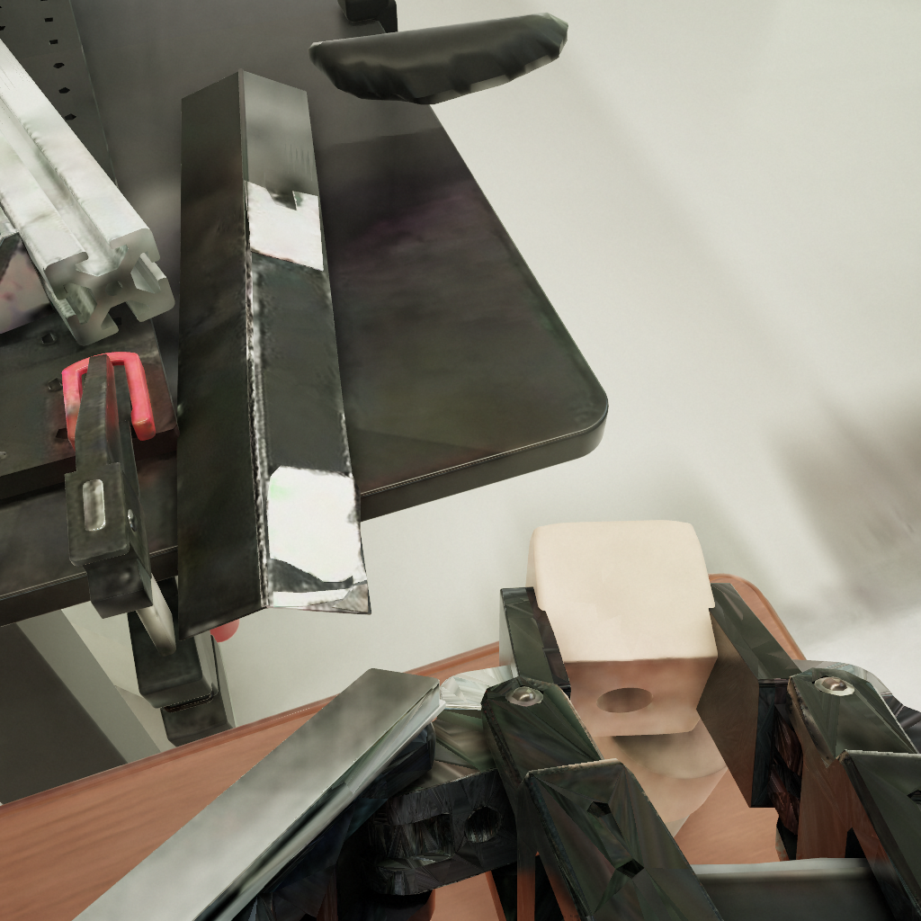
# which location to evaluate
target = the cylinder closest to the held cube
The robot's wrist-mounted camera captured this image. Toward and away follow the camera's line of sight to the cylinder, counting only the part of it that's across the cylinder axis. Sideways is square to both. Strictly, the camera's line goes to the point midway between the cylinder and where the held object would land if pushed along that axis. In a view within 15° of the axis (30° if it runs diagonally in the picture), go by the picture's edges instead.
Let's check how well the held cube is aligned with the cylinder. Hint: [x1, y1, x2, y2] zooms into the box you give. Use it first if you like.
[370, 421, 870, 921]
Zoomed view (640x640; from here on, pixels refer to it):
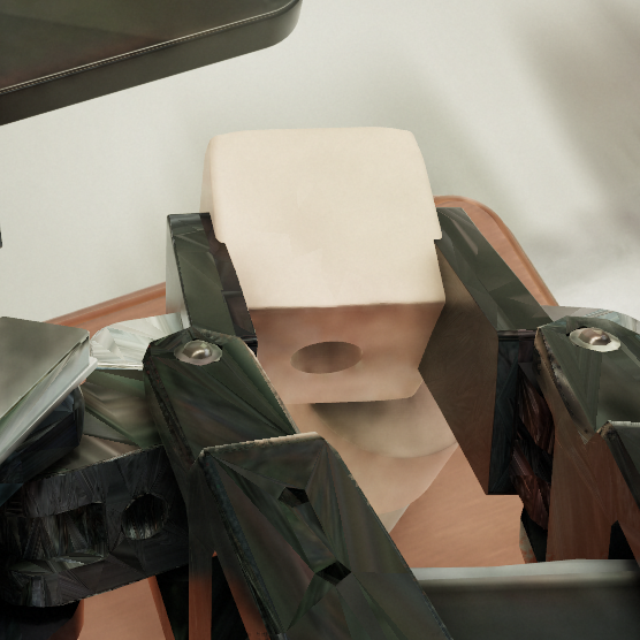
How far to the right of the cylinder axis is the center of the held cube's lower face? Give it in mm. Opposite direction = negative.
-14.4
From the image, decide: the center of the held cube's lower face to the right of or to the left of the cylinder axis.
left
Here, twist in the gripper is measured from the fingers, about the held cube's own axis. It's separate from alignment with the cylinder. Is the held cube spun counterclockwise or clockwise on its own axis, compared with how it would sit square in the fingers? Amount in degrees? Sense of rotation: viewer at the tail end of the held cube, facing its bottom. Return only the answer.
0°
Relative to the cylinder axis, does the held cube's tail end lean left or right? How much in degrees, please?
left, 1°
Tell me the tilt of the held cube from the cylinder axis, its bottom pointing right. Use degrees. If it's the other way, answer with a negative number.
1
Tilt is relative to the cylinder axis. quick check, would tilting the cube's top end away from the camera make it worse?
yes
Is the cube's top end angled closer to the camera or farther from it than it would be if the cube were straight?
It's angled farther from the camera.
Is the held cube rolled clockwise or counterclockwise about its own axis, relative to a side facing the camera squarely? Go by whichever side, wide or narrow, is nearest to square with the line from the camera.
counterclockwise
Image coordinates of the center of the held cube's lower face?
[300, 317]
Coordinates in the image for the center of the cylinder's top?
[389, 360]
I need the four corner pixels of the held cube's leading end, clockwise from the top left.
[196, 240], [381, 235], [415, 401], [210, 407]
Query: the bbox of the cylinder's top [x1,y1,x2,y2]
[292, 274, 487, 457]
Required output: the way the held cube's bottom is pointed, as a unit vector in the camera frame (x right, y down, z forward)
[0.00, 0.64, 0.76]
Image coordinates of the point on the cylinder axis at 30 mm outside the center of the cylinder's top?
[431, 267]
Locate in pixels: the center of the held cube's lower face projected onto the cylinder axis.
[392, 355]
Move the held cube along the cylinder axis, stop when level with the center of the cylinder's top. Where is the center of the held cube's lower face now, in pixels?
[298, 323]
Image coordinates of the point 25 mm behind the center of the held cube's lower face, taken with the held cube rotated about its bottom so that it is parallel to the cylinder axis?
[323, 236]
